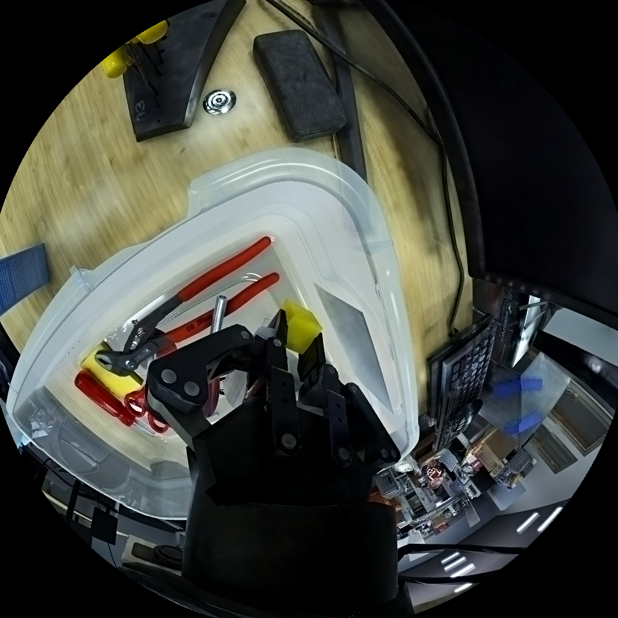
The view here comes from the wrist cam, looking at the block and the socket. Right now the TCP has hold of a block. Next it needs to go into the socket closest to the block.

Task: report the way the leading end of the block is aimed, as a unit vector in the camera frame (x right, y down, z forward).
[-0.57, 0.79, 0.22]
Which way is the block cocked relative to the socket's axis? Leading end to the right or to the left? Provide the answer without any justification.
left
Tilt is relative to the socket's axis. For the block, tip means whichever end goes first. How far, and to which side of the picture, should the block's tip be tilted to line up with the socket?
6° to the right
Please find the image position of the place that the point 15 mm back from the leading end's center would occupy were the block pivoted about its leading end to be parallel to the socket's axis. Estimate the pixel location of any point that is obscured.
(294, 323)
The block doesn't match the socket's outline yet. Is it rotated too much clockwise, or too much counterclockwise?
It's rotated too much counterclockwise.
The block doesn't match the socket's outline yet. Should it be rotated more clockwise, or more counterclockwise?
It should be rotated more clockwise.
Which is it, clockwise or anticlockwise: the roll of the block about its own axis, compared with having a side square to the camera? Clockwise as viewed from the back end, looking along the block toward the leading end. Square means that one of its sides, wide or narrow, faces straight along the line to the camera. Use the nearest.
anticlockwise
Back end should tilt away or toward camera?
toward
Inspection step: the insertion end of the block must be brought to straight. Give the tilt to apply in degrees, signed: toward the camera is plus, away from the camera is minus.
-3°
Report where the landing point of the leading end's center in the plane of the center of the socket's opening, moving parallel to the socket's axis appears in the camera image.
(275, 357)
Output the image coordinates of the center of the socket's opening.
(274, 362)
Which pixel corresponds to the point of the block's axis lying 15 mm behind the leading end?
(296, 324)
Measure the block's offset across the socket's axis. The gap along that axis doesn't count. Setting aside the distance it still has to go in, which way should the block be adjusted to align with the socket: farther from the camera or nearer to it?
Nearer
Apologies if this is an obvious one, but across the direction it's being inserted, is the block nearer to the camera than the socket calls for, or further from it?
further
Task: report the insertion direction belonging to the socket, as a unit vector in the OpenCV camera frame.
[-0.47, 0.84, 0.27]
